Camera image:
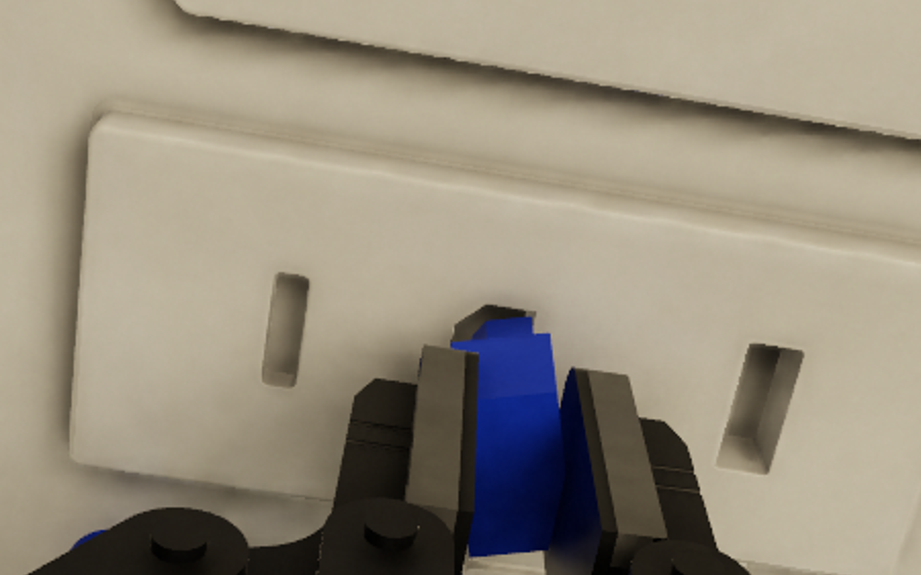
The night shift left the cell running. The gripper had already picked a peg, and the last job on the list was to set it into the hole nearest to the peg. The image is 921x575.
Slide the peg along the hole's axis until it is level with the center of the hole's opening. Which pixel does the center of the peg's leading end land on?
(507, 372)
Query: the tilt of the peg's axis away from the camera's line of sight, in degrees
27
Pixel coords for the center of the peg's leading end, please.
(507, 375)
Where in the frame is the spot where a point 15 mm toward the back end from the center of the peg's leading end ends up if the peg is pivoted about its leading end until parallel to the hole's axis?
(508, 433)
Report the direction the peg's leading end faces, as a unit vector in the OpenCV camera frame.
[-0.02, -0.39, 0.92]
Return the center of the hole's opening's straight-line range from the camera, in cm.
18.8 cm
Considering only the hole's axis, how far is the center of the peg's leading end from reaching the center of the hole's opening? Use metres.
0.001 m
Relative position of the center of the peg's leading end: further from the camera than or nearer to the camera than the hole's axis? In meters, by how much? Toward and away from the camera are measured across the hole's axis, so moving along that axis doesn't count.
0.000 m
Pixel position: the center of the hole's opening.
(484, 369)
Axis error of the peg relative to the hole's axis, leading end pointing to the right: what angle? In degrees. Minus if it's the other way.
-1
